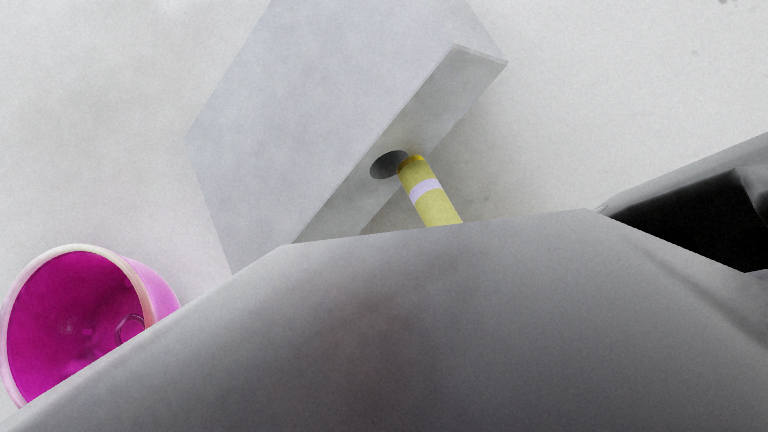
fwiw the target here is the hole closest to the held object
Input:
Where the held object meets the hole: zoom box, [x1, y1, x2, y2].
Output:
[360, 120, 490, 250]
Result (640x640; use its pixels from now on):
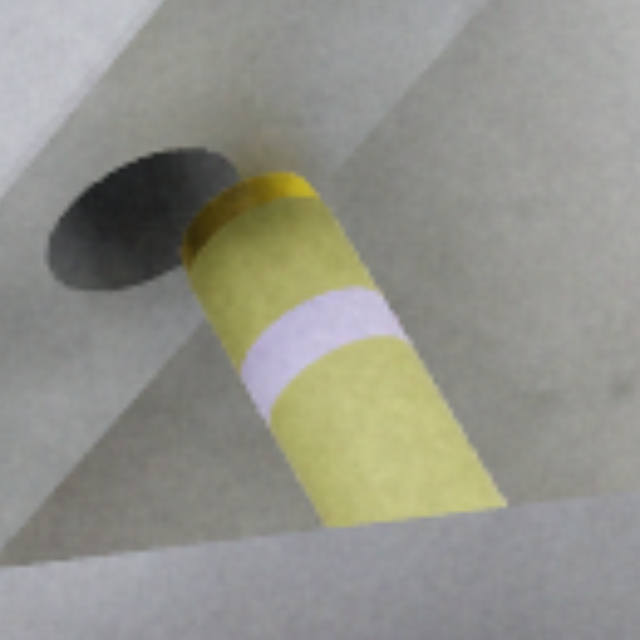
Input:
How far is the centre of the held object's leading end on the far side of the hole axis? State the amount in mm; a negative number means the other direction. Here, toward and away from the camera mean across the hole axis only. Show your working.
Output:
Leading end at (242, 218), hole at (143, 221)
Gap along the axis ≈ 0.4 mm
Pushed straight in, it lands at (240, 213)
Its miss has a component of 38.9 px further from the camera
Scale that way ≈ 11.07 px/mm
Offset = 38.9 / 11.07 = 3.5 mm
Answer: +3.5
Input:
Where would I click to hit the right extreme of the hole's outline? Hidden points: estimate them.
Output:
(237, 170)
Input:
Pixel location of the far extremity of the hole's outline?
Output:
(171, 271)
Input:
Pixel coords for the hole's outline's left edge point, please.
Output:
(50, 272)
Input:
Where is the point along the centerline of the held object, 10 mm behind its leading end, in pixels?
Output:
(331, 370)
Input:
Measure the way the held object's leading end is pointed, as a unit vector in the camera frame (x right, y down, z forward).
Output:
[-0.41, -0.77, 0.48]
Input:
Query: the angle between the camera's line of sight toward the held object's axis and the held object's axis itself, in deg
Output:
59
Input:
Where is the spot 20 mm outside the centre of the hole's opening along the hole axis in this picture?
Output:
(311, 537)
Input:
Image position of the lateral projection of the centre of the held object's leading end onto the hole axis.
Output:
(146, 226)
